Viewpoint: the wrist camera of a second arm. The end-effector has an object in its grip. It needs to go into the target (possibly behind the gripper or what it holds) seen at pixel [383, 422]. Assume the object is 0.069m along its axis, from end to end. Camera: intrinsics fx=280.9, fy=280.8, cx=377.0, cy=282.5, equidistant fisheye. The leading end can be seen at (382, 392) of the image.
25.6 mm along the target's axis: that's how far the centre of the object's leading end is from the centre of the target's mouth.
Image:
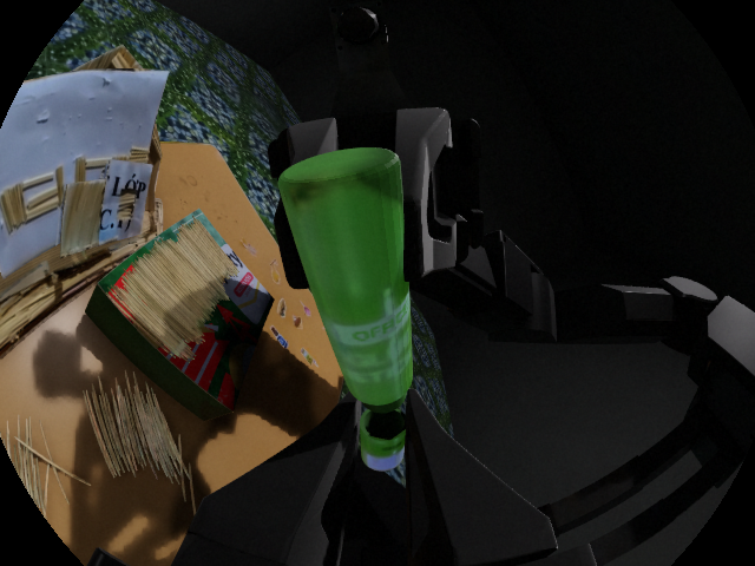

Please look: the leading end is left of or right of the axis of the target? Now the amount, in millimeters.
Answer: 0.7 mm left
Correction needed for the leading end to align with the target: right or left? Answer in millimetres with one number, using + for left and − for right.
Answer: -0.7
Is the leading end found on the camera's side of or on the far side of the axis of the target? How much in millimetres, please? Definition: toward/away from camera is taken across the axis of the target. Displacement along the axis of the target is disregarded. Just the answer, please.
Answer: 8.8 mm to the camera's side
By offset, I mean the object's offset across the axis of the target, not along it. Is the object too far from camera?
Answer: No
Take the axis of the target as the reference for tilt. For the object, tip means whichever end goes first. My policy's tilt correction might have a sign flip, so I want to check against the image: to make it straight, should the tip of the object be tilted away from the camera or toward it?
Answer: The tip should be tilted toward the camera.
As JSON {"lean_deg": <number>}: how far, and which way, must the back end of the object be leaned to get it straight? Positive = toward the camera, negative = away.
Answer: {"lean_deg": -18.0}
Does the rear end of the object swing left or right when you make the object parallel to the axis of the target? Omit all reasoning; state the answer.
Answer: Right
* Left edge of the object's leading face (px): (359, 392)
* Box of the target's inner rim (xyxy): [363, 407, 404, 437]
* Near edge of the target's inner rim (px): (383, 438)
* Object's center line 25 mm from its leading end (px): (372, 344)
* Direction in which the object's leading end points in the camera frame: [0.11, 0.76, 0.64]
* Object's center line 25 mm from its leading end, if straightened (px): (384, 323)
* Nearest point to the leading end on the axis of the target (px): (385, 374)
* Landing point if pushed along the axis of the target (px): (381, 439)
